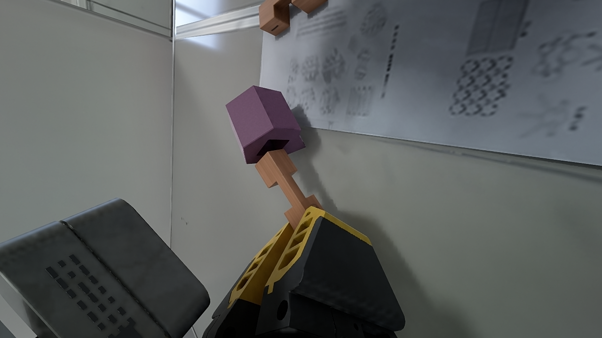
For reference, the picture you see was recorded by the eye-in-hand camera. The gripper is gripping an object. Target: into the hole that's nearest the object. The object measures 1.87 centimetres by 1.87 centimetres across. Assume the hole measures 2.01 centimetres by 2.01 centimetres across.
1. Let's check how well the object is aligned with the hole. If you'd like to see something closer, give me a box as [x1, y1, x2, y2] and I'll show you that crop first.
[220, 130, 330, 240]
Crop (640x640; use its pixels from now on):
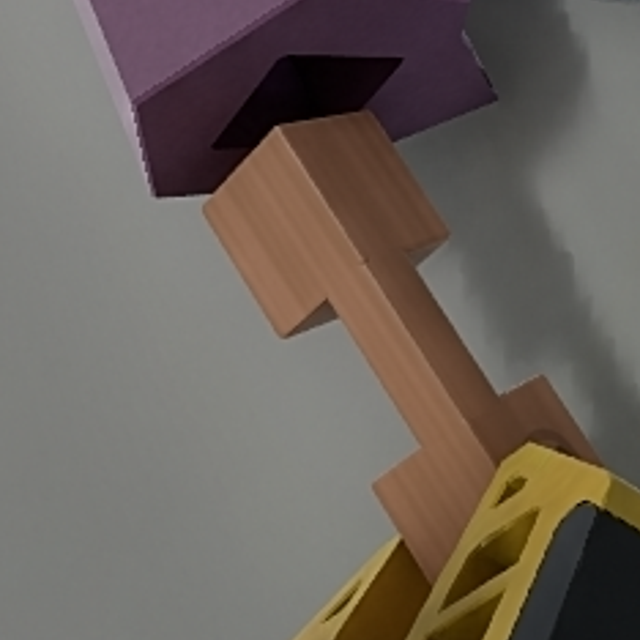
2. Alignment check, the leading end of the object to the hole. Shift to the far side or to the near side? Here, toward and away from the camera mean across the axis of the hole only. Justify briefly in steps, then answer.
Leading end at (285, 156), hole at (308, 103)
Gap along the axis ≈ 4.6 mm
Pushed straight in, it lands at (272, 127)
Its miss has a component of 7.8 px to the far side
Scale that way ≈ 3.52 px/mm
Offset = 7.8 / 3.52 = 2.2 mm
Final answer: near side
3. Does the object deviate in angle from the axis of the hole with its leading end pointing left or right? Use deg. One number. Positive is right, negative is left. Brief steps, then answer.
Leading end at (285, 156)
30 mm back along its center line: (408, 349)
If it were straight, that would be at (376, 360)
The difference has a component of 33.2 px right
At about 8.12 px/mm, that's 33.2 / 8.12 = 4.1 mm
Its back end leans asin(4.1 / 30) = 8° that way, so its leading end points left
Final answer: -8
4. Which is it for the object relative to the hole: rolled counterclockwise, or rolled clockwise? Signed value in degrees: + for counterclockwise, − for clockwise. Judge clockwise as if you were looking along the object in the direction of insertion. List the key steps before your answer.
Across its leading end, its midline runs from (246, 196) to (325, 113)
Matched to the hole, that would run from (252, 195) to (320, 115)
So it's rolled about 6° clockwise
Final answer: -6
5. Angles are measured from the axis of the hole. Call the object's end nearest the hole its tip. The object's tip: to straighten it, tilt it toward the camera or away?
Away, by 7°.
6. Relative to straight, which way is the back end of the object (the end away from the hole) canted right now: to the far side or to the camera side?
Far side
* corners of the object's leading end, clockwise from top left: (275, 122), (371, 106), (293, 185), (195, 208)
